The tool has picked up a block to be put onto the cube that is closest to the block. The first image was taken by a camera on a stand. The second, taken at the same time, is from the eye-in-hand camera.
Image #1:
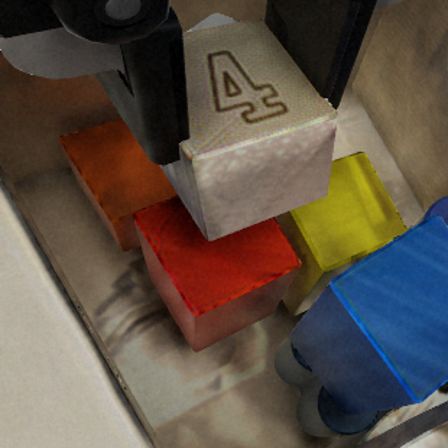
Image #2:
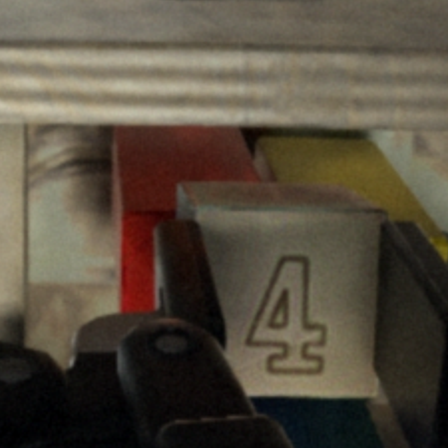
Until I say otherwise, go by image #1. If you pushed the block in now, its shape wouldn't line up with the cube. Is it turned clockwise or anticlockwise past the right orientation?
It's turned clockwise past it.
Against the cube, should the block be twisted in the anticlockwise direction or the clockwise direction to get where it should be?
anticlockwise
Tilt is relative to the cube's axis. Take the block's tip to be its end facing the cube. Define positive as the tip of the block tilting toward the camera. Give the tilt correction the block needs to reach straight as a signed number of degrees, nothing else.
-11.4
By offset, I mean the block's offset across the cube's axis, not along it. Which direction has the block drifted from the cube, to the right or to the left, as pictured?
It has drifted to the right.
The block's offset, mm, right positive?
2.1 mm
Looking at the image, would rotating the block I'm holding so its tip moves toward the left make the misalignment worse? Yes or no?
No
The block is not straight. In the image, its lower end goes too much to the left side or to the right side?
right
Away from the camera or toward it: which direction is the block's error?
Away from the camera.
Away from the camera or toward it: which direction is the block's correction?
Toward the camera.
